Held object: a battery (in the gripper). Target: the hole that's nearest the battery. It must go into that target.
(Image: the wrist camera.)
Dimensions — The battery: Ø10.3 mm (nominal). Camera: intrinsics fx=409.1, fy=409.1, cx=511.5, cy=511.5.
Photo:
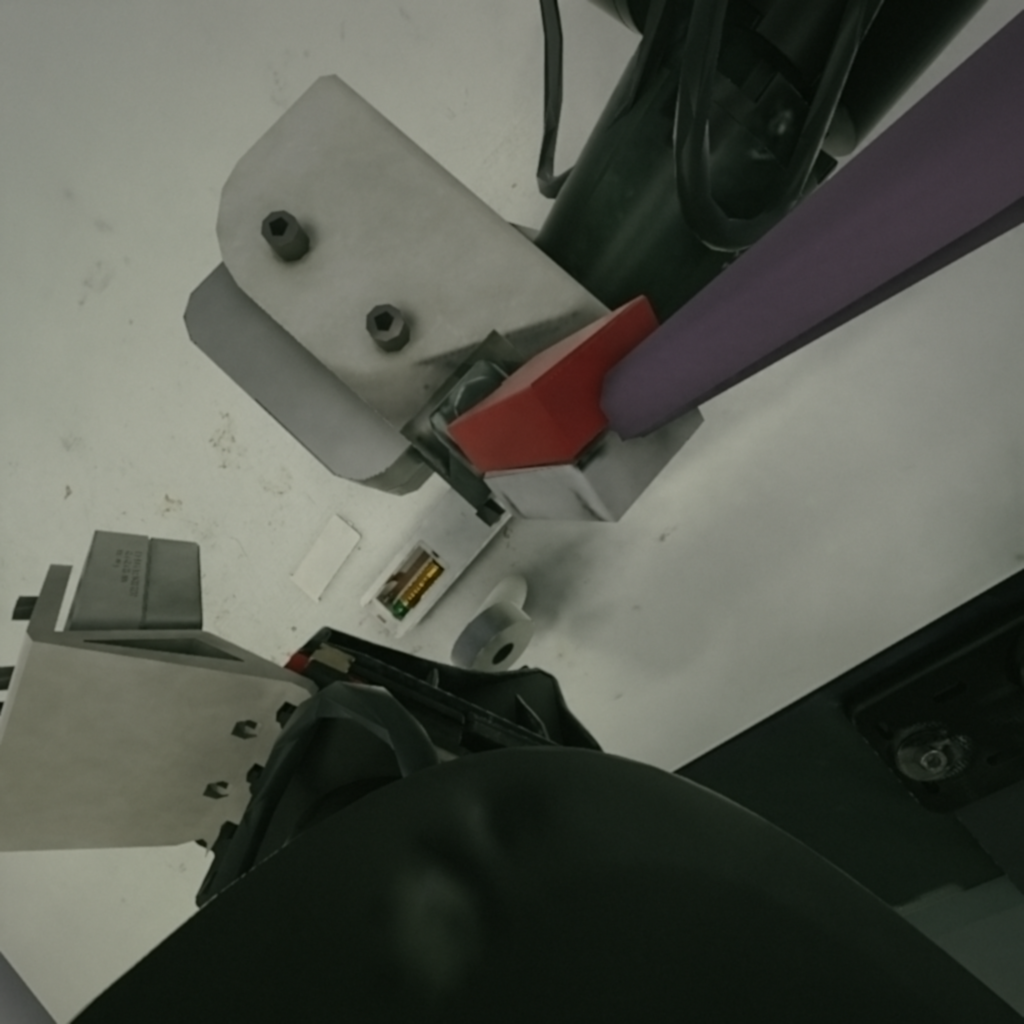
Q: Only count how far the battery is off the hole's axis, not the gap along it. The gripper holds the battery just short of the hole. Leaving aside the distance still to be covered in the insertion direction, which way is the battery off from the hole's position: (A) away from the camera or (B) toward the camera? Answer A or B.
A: A
